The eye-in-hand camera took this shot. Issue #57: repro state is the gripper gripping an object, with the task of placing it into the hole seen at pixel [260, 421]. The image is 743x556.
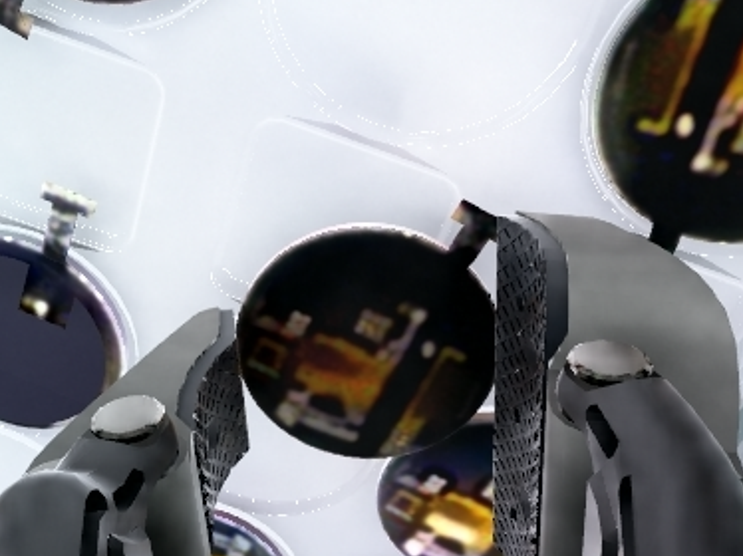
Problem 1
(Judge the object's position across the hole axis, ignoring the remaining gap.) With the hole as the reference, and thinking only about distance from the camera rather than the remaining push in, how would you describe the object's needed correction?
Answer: Further from the camera
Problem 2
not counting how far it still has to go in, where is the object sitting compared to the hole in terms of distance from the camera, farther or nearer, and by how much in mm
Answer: nearer, 27.1 mm
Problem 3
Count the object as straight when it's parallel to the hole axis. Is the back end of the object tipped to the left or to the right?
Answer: right
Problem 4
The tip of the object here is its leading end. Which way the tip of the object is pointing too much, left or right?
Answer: It points too much to the left.
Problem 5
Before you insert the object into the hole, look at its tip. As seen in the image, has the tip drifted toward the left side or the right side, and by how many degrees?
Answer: The left side, 3 degrees
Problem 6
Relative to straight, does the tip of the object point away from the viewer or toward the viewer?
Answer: away
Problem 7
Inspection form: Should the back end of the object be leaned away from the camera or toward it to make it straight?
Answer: The back end should be leaned 5° away from the camera.
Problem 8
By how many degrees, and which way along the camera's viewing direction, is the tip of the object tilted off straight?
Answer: 5° away from the camera
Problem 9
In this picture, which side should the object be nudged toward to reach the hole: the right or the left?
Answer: It should be nudged toward the left.
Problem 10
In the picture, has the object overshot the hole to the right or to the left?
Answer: It has overshot to the right.
